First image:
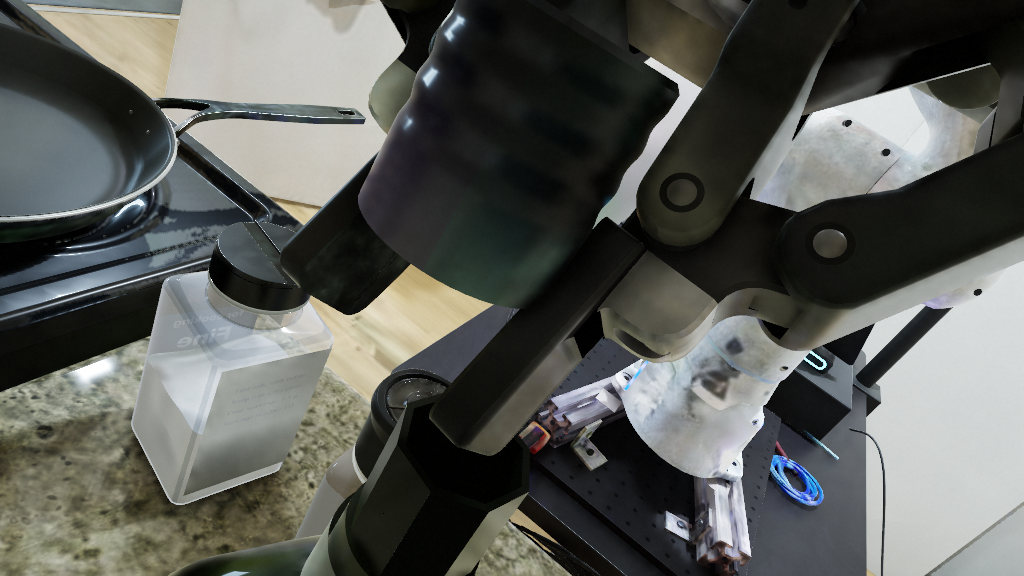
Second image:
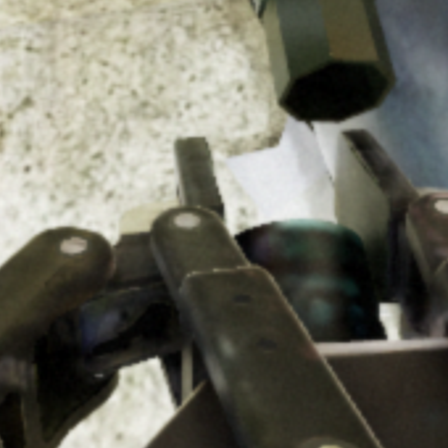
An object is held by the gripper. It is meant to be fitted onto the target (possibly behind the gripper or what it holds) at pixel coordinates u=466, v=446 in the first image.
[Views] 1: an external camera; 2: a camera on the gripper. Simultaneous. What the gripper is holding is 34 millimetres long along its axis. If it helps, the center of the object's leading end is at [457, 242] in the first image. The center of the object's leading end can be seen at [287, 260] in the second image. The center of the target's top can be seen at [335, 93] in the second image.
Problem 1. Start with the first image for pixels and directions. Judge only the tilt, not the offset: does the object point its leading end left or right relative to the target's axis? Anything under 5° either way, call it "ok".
ok
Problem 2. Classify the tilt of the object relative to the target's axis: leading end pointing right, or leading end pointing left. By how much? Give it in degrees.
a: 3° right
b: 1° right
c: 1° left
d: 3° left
d
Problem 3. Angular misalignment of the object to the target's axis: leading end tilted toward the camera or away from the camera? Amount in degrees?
Toward, 8°
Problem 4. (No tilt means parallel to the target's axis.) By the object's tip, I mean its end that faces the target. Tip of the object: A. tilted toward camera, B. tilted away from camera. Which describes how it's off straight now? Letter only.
A
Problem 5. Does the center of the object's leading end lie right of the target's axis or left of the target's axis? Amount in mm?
Left, 17.0 mm
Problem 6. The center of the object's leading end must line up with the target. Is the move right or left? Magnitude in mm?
Right, 17.0 mm
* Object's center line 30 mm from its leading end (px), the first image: [565, 53]
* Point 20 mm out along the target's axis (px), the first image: [516, 365]
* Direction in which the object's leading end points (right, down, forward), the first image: [-0.49, 0.79, 0.37]
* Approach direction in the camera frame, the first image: [-0.43, 0.76, 0.49]
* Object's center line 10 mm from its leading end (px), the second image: [295, 305]
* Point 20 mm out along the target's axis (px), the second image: [354, 173]
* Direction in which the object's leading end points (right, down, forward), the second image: [-0.04, -0.76, 0.65]
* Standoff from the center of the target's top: 34.7 mm
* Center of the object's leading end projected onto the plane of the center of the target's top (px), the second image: [263, 116]
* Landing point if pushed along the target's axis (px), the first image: [378, 402]
